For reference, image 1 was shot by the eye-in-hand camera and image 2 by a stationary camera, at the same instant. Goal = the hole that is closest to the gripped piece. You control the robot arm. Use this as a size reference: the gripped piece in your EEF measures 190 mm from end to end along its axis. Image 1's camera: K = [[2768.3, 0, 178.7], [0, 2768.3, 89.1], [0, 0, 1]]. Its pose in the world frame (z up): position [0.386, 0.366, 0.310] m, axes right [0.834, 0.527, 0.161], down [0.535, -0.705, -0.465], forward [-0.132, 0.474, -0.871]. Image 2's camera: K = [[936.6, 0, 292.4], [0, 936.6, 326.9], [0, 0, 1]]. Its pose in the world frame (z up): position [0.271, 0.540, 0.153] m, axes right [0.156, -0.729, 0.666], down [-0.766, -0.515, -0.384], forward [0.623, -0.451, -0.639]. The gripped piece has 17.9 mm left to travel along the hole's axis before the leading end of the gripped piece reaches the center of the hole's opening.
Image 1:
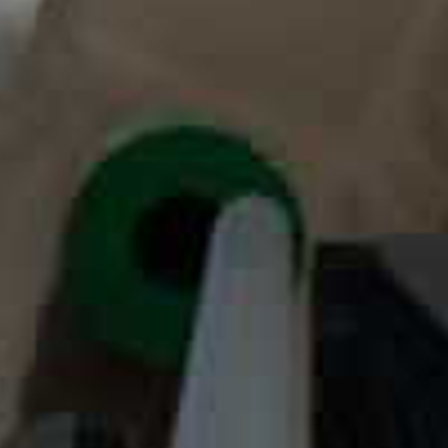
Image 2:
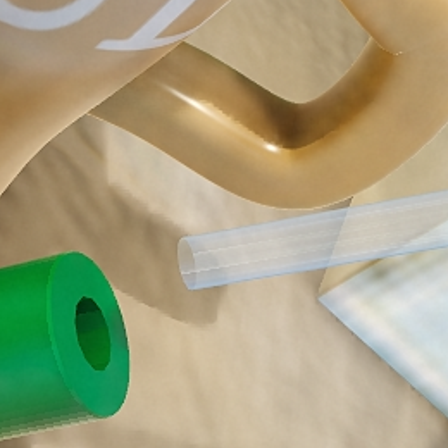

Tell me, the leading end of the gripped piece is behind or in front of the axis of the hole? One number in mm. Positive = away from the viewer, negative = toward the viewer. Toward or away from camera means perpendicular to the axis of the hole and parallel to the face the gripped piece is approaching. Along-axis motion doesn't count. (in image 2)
-2
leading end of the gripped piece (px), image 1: (252, 232)
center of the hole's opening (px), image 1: (185, 247)
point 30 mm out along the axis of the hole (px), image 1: (192, 278)
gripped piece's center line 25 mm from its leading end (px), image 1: (250, 261)
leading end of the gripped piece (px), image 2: (187, 263)
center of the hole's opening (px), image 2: (93, 333)
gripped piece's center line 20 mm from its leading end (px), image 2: (318, 240)
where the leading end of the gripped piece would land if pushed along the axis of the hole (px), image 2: (78, 289)
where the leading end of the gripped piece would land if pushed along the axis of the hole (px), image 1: (244, 216)
